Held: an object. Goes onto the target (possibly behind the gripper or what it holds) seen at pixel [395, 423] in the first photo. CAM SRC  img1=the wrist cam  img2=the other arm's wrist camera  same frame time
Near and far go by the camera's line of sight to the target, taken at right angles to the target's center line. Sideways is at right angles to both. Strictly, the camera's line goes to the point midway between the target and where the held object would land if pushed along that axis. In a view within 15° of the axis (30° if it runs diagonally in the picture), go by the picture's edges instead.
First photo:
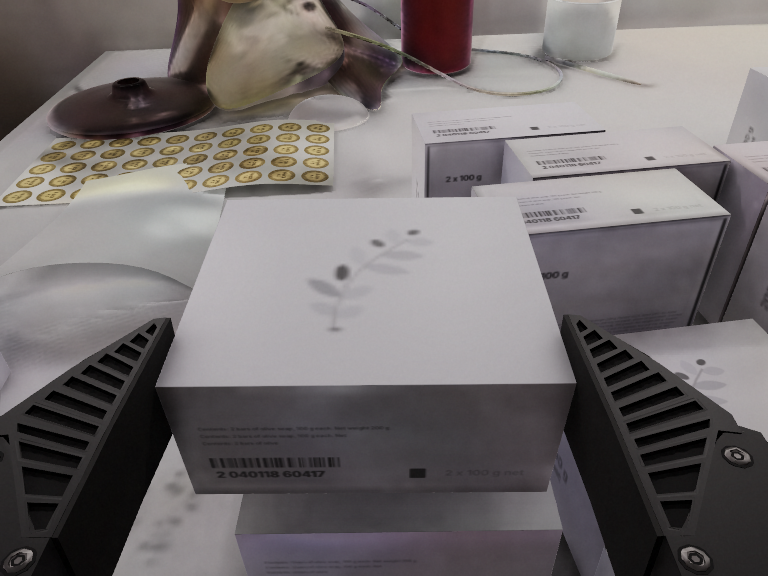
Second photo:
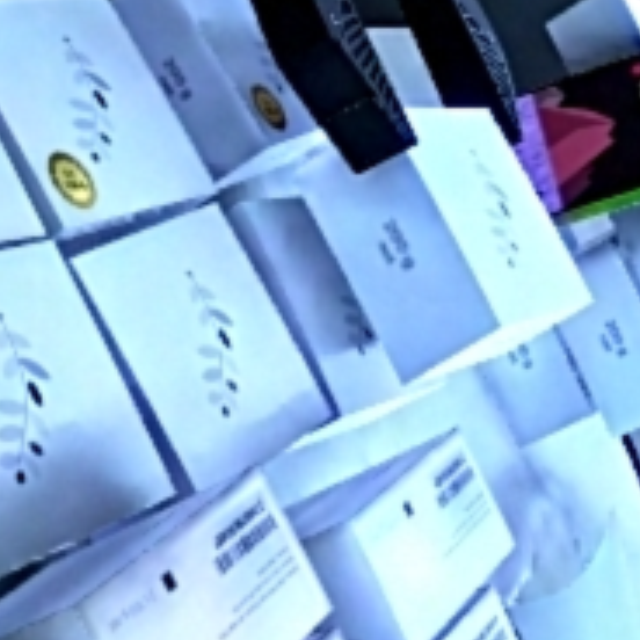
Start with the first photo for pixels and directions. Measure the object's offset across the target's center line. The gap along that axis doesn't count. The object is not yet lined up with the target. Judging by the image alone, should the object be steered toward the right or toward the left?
Toward the right
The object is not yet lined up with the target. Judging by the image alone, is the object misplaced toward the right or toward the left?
Toward the left
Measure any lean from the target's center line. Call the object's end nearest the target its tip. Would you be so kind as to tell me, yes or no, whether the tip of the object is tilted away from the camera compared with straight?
Yes
